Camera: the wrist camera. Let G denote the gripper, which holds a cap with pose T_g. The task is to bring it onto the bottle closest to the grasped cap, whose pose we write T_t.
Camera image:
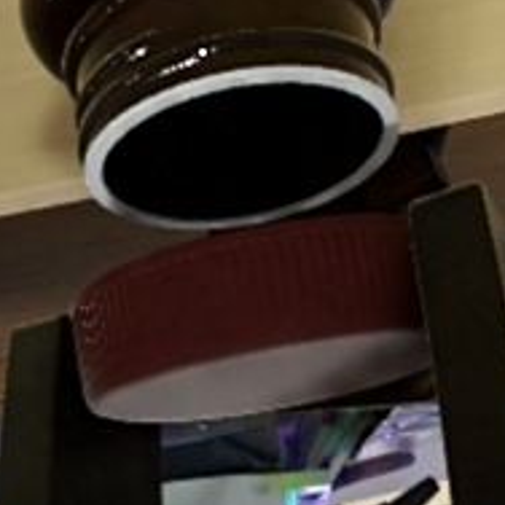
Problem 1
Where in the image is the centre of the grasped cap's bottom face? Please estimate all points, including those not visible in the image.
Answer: [263, 283]

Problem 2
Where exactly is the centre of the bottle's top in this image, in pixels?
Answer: [244, 160]

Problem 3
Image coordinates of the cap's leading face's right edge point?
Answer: [452, 245]

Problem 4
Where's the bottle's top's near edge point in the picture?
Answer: [229, 77]

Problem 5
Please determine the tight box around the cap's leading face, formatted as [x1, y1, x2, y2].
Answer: [70, 212, 453, 335]

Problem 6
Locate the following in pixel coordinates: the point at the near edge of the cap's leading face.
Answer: [252, 225]

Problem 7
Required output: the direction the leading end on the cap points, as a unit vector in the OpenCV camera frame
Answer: [-0.16, -0.90, 0.42]

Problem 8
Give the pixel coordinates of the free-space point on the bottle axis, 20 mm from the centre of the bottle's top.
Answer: [277, 332]

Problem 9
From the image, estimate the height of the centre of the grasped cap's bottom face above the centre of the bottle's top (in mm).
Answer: 14

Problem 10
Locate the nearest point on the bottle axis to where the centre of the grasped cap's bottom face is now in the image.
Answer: [266, 275]

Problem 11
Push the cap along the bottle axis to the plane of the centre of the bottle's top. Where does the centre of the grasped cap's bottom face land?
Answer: [242, 170]

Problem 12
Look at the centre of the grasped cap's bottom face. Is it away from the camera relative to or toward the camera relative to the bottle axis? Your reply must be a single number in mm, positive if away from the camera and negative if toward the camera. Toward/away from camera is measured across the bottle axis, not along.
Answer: 2

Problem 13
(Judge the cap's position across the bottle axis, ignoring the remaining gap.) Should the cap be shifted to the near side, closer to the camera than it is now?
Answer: Yes

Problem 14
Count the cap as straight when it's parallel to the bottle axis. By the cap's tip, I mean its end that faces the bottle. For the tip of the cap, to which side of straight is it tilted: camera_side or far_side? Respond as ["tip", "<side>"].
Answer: ["tip", "camera_side"]

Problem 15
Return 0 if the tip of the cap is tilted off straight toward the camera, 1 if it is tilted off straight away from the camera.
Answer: 0

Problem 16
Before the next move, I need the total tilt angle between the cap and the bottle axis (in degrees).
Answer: 6
